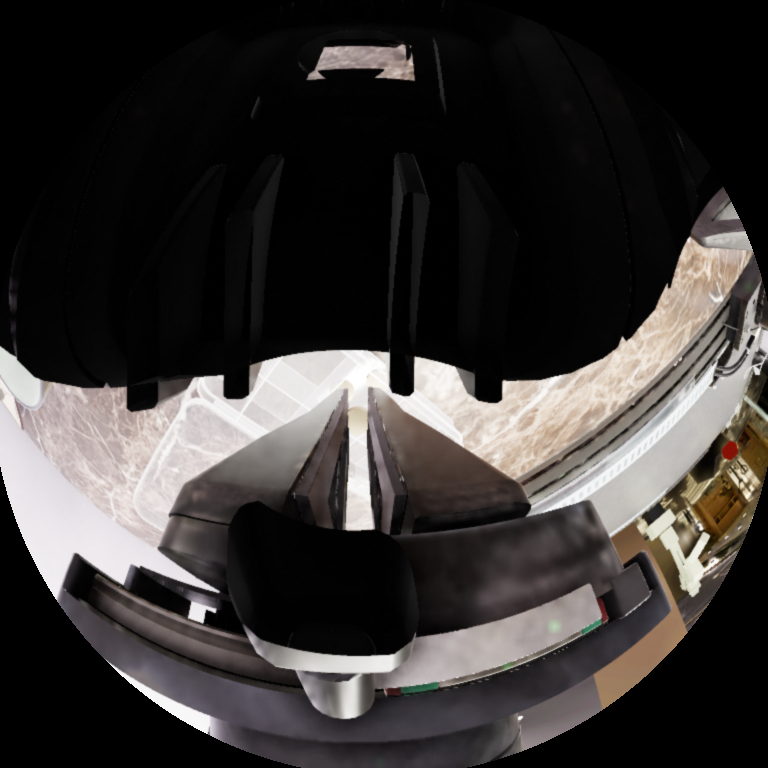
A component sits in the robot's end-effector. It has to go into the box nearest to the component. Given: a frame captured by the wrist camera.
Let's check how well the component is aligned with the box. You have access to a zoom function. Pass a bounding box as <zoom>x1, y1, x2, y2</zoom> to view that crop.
<zoom>250, 330, 400, 480</zoom>
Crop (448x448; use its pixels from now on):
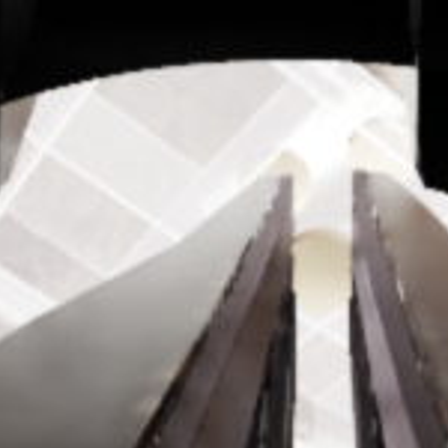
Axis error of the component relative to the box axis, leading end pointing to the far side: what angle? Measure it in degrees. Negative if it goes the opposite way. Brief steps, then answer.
Leading end at (322, 261)
10 mm back along its center line: (321, 295)
If it were straight, that would be at (322, 308)
The difference has a component of 12.1 px to the near side
At about 5.61 px/mm, that's 12.1 / 5.61 = 2.2 mm
Its back end leans asin(2.2 / 10) = 13° that way, so its leading end points to the far side
So: 13
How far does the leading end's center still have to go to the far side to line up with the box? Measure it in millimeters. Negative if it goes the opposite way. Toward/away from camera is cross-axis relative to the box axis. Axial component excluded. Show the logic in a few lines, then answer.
Leading end at (322, 261), box at (321, 226)
Gap along the axis ≈ 2.4 mm
Pushed straight in, it lands at (322, 251)
Its miss has a component of 24.7 px to the far side
Scale that way ≈ 5.53 px/mm
Offset = 24.7 / 5.53 = 4.5 mm
So: -4.5
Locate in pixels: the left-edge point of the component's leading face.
(280, 260)
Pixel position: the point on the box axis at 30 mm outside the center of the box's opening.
(320, 383)
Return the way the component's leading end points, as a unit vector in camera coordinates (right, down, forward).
[-0.07, -0.33, 0.94]
